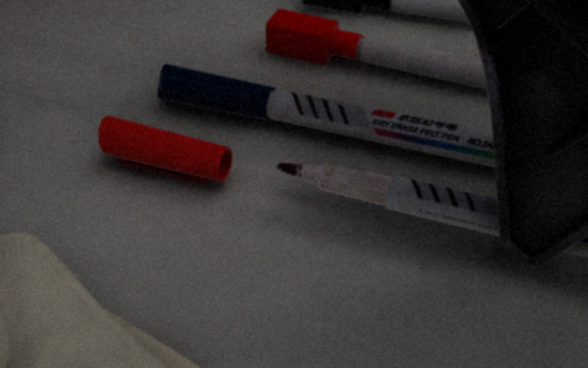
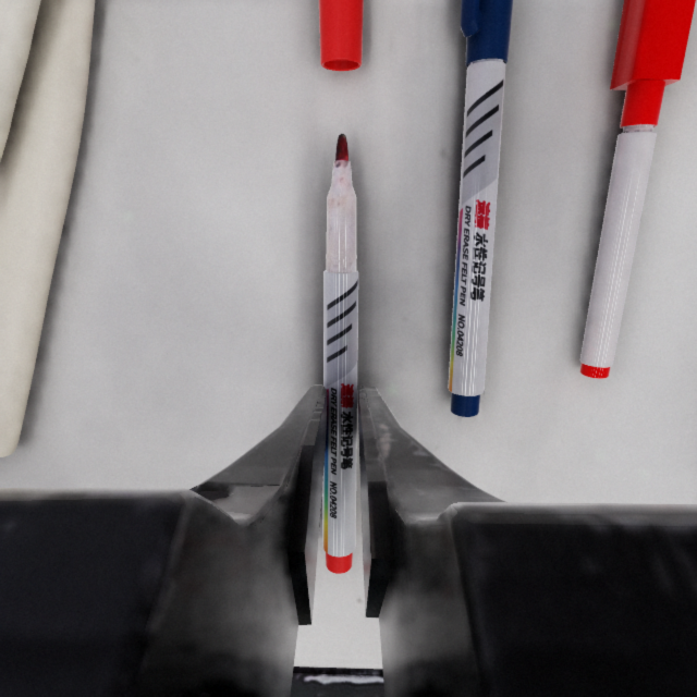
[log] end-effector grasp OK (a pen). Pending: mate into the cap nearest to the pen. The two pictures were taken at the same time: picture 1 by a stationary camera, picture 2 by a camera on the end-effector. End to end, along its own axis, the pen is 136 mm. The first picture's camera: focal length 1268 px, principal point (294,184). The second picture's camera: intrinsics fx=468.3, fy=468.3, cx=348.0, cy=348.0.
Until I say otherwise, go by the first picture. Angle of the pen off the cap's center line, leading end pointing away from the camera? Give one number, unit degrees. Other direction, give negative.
1
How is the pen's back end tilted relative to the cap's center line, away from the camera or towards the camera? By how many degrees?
1° towards
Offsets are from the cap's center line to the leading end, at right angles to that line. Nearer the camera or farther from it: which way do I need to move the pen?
Farther from it.
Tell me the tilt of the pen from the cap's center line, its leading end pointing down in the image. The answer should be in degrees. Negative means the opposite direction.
1
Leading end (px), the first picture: (277,165)
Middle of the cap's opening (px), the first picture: (225,164)
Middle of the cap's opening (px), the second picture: (341,65)
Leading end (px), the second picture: (342,133)
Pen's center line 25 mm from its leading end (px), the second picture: (341,230)
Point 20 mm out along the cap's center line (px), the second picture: (341,147)
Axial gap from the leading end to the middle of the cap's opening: 17 mm
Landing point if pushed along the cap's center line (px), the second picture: (342,60)
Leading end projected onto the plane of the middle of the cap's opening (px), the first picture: (225,152)
